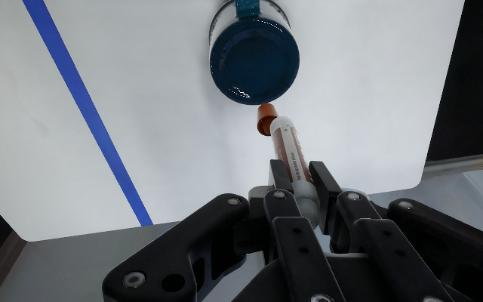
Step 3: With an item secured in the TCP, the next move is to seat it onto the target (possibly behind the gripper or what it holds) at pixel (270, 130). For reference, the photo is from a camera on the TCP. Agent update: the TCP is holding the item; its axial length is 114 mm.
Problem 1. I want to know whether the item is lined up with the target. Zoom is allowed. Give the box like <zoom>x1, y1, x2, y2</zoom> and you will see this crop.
<zoom>230, 90, 330, 190</zoom>
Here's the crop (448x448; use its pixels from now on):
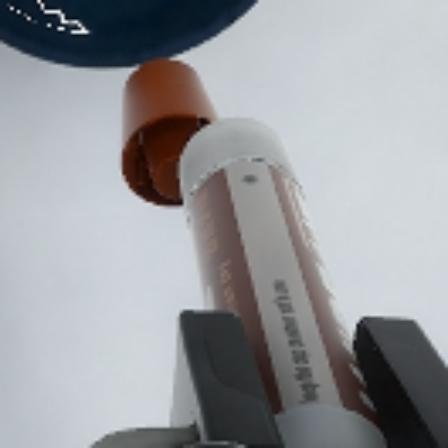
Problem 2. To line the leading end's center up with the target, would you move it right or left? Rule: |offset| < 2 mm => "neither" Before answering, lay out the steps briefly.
Leading end at (234, 167), target at (180, 179)
Gap along the axis ≈ 2.4 mm
Pushed straight on, it lands at (232, 159)
Its miss has a component of 54.7 px right
Scale that way ≈ 6.19 px/mm
Offset = 54.7 / 6.19 = 8.8 mm
Answer: left
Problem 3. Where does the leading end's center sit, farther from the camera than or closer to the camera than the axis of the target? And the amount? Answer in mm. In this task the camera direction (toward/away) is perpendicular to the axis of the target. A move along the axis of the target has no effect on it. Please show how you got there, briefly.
Leading end at (234, 167), target at (180, 179)
Gap along the axis ≈ 2.4 mm
Pushed straight on, it lands at (232, 159)
Its miss has a component of 7.6 px closer to the camera
Scale that way ≈ 5.11 px/mm
Offset = 7.6 / 5.11 = 1.5 mm
Answer: 1.5 mm closer
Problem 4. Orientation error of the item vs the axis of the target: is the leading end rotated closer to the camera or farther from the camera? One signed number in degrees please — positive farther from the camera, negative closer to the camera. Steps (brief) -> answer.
If it were straight, the item would be seen about 33° from end-on
It's seen about 25° from end-on
Its rear end leans 33 - 25 = 8° closer to the camera, so its leading end points farther from the camera
Answer: +8
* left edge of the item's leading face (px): (179, 180)
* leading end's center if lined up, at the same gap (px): (182, 187)
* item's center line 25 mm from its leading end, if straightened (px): (258, 258)
